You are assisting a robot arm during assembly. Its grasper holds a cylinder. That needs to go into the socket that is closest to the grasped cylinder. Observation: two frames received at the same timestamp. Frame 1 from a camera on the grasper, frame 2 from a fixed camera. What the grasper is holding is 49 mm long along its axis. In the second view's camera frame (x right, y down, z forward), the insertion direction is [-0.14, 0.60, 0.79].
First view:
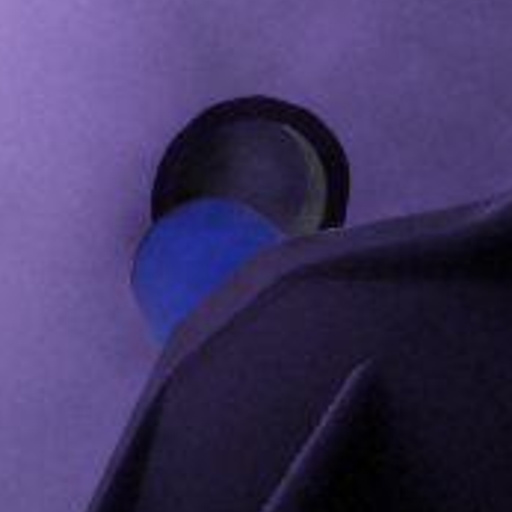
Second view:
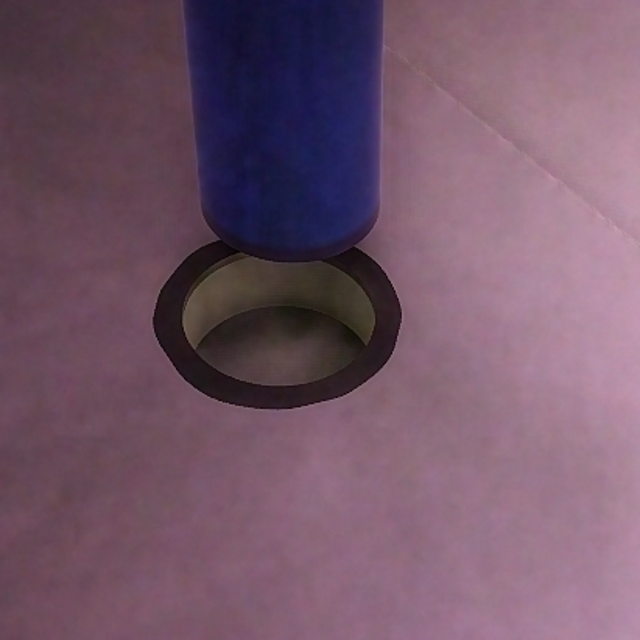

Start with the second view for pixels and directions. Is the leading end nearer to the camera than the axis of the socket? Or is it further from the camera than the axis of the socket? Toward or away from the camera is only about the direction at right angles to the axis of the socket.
Further
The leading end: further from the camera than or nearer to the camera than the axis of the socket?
Further
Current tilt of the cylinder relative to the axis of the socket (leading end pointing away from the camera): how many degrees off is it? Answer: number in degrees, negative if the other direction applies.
0
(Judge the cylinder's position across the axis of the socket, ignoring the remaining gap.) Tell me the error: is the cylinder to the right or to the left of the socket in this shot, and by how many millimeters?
To the right, 1.4 millimeters
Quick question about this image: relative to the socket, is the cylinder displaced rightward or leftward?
It's displaced rightward.
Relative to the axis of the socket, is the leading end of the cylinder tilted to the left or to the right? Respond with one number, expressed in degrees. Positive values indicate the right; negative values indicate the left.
0
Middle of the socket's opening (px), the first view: (252, 197)
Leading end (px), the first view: (208, 272)
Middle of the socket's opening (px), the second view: (279, 314)
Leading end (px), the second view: (291, 203)
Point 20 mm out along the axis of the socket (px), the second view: (272, 145)
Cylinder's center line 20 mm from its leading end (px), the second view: (284, 23)
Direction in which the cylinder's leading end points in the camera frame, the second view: [-0.14, 0.60, 0.79]
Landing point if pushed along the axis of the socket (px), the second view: (292, 244)
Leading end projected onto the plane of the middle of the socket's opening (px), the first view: (197, 260)
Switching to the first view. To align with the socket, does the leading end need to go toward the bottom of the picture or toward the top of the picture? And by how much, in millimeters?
Up, 6.4 mm
